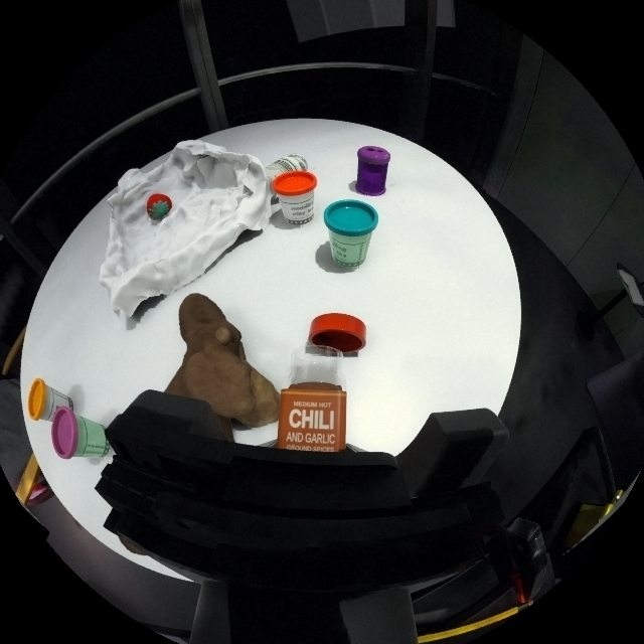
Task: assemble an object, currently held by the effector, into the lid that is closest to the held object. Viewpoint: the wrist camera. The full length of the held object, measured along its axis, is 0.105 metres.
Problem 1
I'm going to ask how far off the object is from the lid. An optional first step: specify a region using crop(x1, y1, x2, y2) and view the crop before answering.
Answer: crop(200, 280, 390, 470)
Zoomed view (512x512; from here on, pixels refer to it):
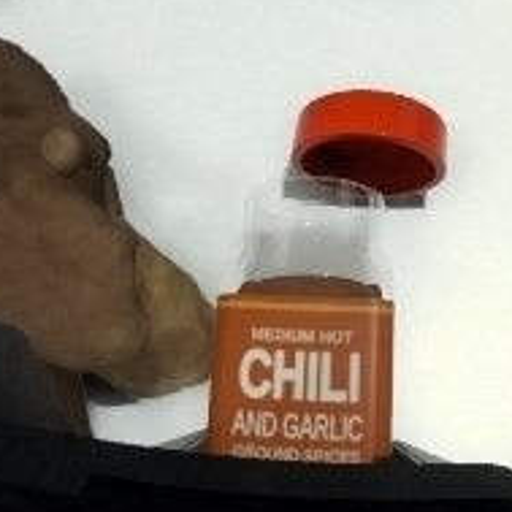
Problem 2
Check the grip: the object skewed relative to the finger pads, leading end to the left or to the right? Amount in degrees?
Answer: 0°
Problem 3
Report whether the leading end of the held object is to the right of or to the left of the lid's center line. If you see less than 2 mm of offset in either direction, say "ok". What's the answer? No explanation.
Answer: left
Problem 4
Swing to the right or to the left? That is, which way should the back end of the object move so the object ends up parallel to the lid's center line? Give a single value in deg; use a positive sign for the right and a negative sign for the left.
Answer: -5
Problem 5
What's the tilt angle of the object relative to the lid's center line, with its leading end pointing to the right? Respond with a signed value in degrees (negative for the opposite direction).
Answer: -5
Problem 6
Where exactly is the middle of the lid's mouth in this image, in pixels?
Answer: [368, 168]
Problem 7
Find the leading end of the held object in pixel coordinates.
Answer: [314, 200]
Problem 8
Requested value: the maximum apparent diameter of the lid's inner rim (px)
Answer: 137 px
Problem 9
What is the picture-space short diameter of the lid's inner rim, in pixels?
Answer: 54 px
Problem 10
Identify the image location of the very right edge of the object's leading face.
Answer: [383, 203]
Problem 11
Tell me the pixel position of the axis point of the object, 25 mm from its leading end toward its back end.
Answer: [310, 290]
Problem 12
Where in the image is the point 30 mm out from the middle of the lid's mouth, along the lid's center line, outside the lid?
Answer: [356, 272]
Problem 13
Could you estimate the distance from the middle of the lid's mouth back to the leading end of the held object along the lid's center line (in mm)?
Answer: 12 mm
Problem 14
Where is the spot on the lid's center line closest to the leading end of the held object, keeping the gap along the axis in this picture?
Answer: [364, 207]
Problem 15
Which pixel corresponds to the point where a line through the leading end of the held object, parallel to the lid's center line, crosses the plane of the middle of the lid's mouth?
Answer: [319, 162]
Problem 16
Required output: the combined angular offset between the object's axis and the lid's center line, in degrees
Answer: 5°
